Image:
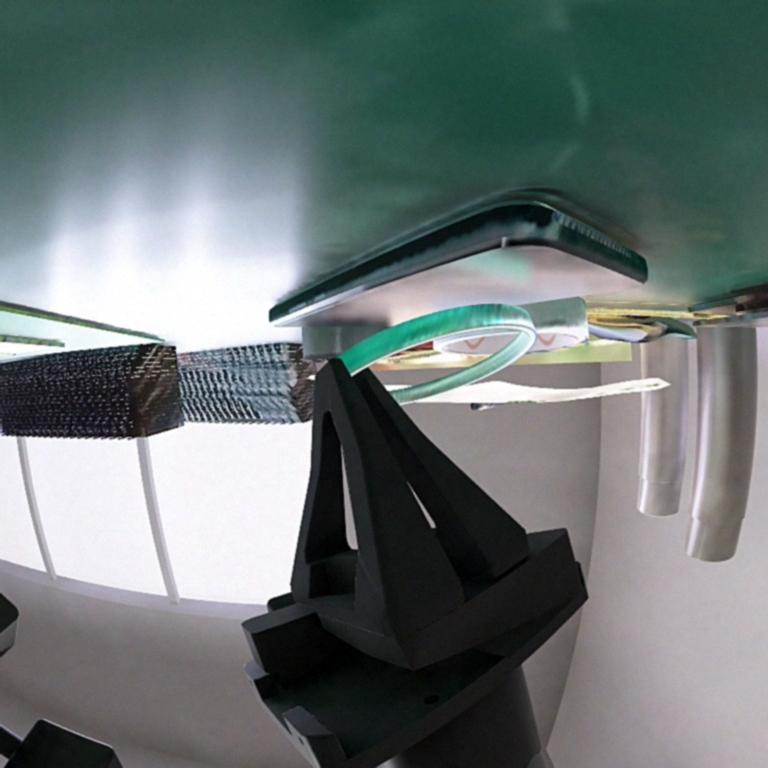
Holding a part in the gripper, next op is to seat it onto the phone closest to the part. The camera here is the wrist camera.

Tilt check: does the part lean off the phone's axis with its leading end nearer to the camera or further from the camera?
Further
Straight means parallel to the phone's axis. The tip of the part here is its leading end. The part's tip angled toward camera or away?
away
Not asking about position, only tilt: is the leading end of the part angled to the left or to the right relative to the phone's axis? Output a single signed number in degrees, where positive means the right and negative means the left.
-14
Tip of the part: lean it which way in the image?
Right
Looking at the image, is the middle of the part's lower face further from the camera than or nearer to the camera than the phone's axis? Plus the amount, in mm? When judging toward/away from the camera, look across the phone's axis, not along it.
Unclear from this view: probably between 3.0 mm nearer and 9.0 mm further. I'd look again from closer, or from another side.
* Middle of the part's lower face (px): [428, 357]
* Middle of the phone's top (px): [421, 305]
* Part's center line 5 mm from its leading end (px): [432, 369]
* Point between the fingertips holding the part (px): [336, 364]
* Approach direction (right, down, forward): [-0.05, -1.00, -0.05]
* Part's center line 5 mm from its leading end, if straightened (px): [428, 370]
